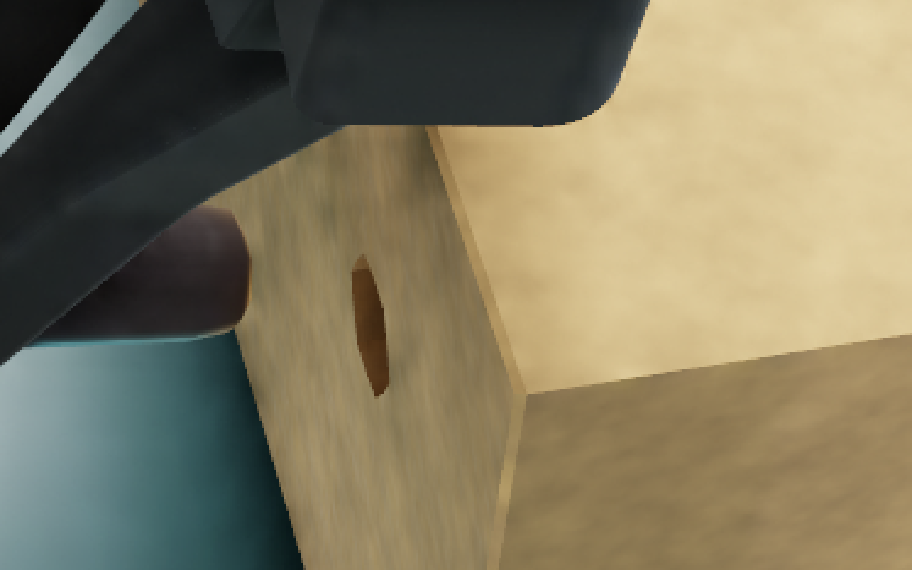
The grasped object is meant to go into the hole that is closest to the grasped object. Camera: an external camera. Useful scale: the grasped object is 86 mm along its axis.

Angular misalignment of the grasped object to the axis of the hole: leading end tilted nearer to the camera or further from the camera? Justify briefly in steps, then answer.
Leading end at [241, 271]
10 mm back along its center line: [106, 275]
If it were straight, that would be at [105, 291]
The difference has a component of 1.9 px nearer to the camera
At about 2.22 px/mm, that's 1.9 / 2.22 = 0.9 mm
Its back end leans asin(0.9 / 10) = 5° that way, so its leading end points further from the camera
Answer: further
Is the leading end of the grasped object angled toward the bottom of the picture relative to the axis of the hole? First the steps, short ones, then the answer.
Leading end at [241, 271]
10 mm back along its center line: [106, 275]
If it were straight, that would be at [105, 291]
The difference has a component of 15.2 px toward the top of the picture
At about 13.97 px/mm, that's 15.2 / 13.97 = 1.1 mm
Its back end leans asin(1.1 / 10) = 6° that way, so its leading end points toward the bottom of the picture
Answer: yes
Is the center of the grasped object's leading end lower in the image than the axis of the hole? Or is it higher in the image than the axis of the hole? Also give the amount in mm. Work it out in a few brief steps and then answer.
Leading end at [241, 271], hole at [370, 326]
Gap along the axis ≈ 8.1 mm
Pushed straight in, it lands at [350, 254]
Its miss has a component of 73.6 px toward the top of the picture
Scale that way ≈ 13.84 px/mm
Offset = 73.6 / 13.84 = 5.3 mm
Answer: higher, 5.3 mm
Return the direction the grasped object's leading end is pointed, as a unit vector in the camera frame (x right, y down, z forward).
[0.95, -0.03, 0.32]
